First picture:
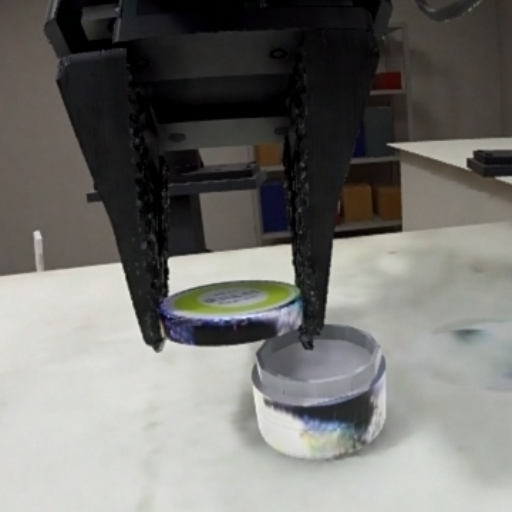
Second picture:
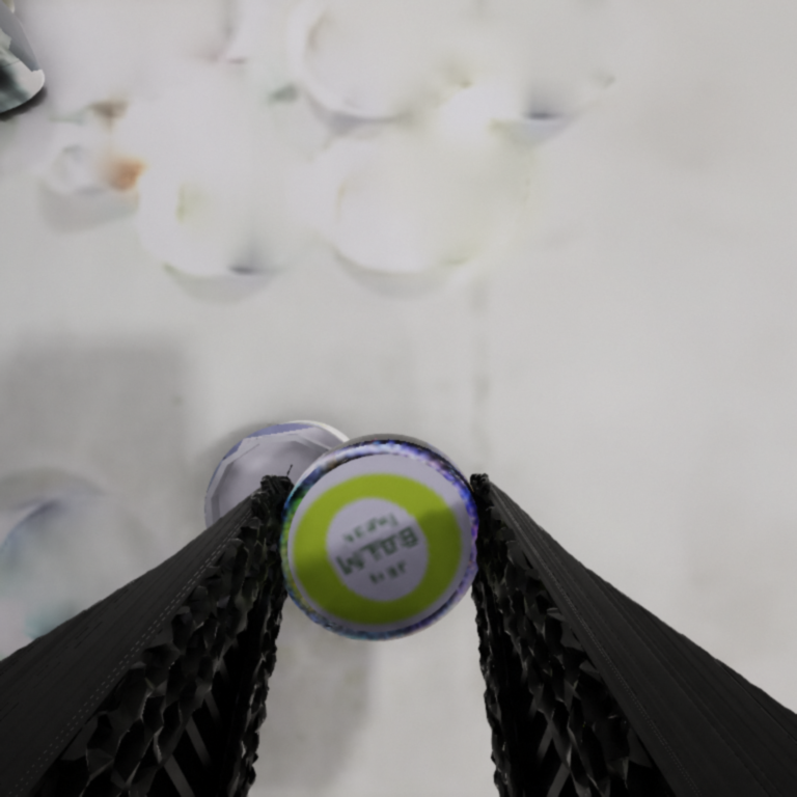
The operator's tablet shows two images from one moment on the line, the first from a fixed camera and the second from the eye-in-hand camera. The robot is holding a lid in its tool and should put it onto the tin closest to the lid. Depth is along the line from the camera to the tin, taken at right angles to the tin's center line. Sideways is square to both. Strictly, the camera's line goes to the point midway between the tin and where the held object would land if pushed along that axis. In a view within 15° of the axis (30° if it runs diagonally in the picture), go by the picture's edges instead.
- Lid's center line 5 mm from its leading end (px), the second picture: (379, 541)
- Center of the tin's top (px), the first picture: (317, 349)
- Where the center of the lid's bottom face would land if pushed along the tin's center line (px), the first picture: (238, 357)
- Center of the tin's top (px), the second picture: (282, 511)
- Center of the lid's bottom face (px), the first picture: (233, 321)
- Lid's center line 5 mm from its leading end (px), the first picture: (231, 303)
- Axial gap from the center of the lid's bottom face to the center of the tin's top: 11.4 mm
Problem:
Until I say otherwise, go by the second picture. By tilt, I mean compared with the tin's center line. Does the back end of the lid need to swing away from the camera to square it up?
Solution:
No
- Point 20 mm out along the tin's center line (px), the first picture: (312, 284)
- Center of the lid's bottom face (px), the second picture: (380, 531)
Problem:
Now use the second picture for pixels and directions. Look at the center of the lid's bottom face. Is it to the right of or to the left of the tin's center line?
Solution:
Right
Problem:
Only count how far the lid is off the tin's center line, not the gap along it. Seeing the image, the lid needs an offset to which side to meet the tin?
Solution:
The left
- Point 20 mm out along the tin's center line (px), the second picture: (259, 537)
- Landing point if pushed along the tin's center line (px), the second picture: (379, 517)
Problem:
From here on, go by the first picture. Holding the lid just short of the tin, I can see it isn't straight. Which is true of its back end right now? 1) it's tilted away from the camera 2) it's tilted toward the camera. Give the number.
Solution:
1
